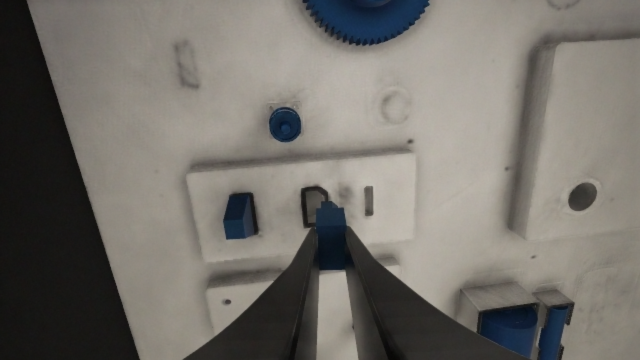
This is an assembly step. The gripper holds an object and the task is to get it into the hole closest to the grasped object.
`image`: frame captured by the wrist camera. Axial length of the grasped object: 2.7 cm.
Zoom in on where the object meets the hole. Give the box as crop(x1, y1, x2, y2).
crop(260, 160, 370, 270)
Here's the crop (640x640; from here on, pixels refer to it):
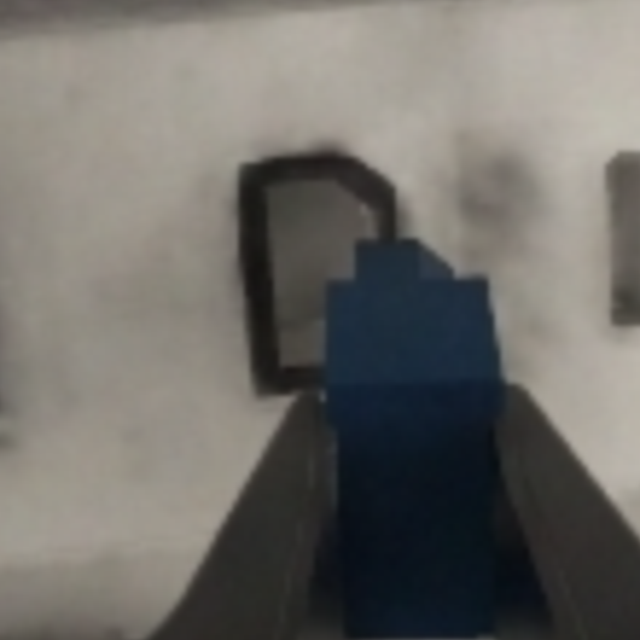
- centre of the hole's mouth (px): [325, 273]
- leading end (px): [406, 329]
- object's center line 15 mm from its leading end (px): [412, 425]
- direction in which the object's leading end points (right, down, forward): [0.00, -0.37, 0.93]
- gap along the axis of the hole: 14 mm
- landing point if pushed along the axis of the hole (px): [382, 264]
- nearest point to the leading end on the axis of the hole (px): [343, 340]
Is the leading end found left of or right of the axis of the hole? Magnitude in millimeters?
5 mm right
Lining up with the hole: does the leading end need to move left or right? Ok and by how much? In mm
5 mm left
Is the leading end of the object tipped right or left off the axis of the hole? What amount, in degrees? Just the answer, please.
8° right
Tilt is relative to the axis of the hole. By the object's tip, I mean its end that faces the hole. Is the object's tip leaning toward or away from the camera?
It's leaning toward the camera.
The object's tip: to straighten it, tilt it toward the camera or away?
Away, by 2°.
